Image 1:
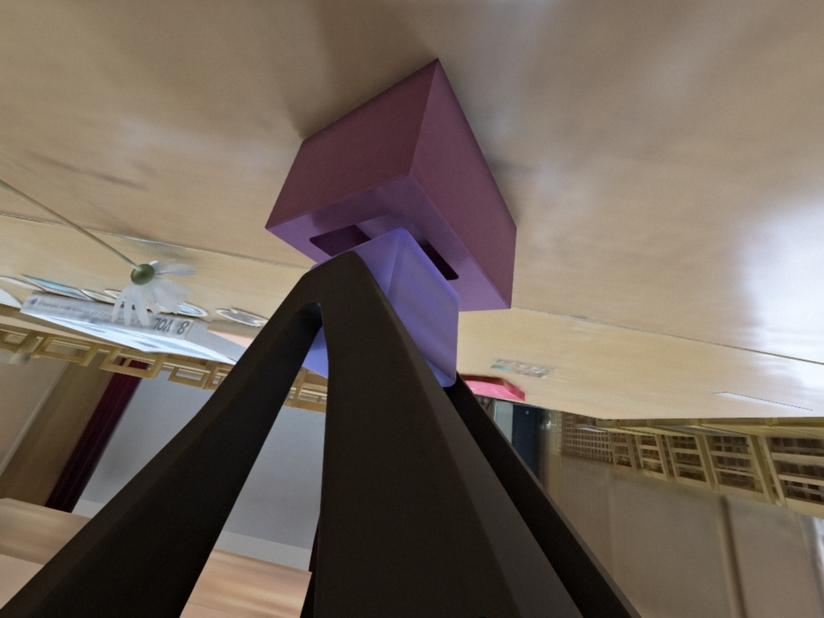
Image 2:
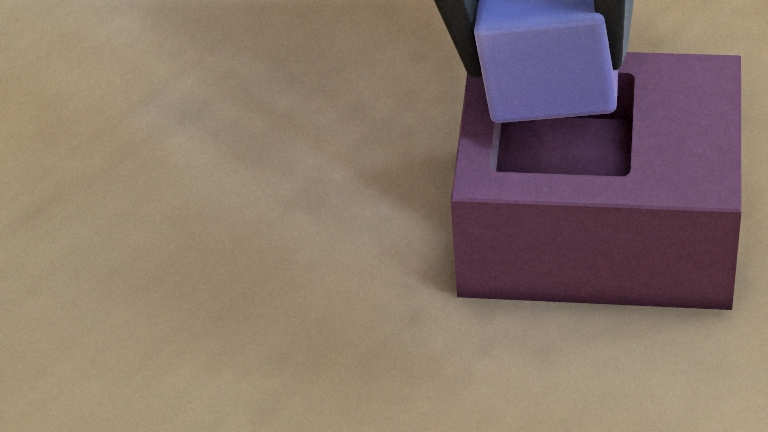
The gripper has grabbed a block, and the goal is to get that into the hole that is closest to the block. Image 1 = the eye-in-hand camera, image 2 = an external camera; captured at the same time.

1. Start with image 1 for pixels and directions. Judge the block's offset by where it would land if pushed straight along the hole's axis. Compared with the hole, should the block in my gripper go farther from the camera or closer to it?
It should go farther from the camera.
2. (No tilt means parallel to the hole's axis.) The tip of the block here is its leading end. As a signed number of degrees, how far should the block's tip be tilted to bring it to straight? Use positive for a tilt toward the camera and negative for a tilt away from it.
+13°
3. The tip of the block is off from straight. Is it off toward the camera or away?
away
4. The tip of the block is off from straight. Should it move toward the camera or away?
toward
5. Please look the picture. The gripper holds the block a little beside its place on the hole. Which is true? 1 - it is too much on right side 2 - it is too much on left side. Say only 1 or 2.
1
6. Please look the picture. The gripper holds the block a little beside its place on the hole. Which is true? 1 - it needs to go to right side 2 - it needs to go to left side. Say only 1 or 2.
2
